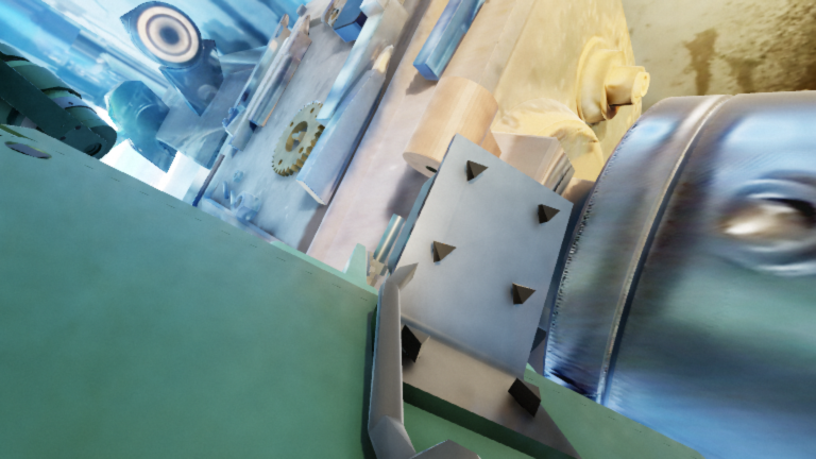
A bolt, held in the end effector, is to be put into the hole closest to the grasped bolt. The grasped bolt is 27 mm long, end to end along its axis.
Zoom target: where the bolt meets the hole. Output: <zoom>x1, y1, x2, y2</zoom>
<zoom>360, 150, 530, 320</zoom>
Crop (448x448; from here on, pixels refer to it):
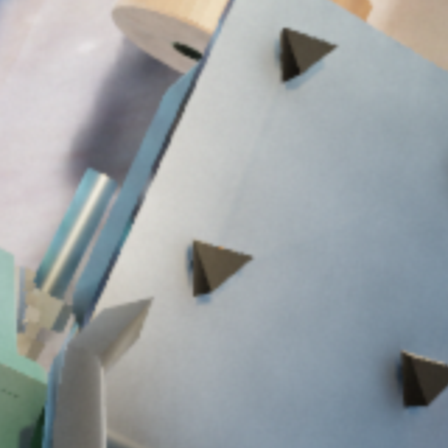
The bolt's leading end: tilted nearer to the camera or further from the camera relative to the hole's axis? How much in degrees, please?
0°
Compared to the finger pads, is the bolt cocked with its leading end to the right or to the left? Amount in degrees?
left, 1°
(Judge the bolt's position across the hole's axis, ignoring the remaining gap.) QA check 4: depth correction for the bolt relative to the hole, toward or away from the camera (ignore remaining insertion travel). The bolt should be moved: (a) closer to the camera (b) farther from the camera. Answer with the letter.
b
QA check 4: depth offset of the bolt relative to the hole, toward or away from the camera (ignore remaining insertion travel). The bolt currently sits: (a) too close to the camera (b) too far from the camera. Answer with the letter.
a
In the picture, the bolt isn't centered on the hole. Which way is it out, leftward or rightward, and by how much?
Leftward, 3.9 mm
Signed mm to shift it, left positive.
-3.9 mm
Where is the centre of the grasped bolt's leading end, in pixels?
[103, 176]
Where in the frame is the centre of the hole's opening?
[189, 52]
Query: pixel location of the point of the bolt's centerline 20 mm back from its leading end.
[51, 281]
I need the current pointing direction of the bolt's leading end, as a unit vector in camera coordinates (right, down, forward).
[0.44, -0.90, 0.09]
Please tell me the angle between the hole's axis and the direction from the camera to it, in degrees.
75°
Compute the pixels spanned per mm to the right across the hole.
5.6
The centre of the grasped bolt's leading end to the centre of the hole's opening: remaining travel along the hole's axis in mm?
27.5 mm
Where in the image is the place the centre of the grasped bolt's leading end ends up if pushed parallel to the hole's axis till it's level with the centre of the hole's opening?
[173, 34]
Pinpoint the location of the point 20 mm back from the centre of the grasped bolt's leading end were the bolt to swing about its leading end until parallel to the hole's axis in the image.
[50, 281]
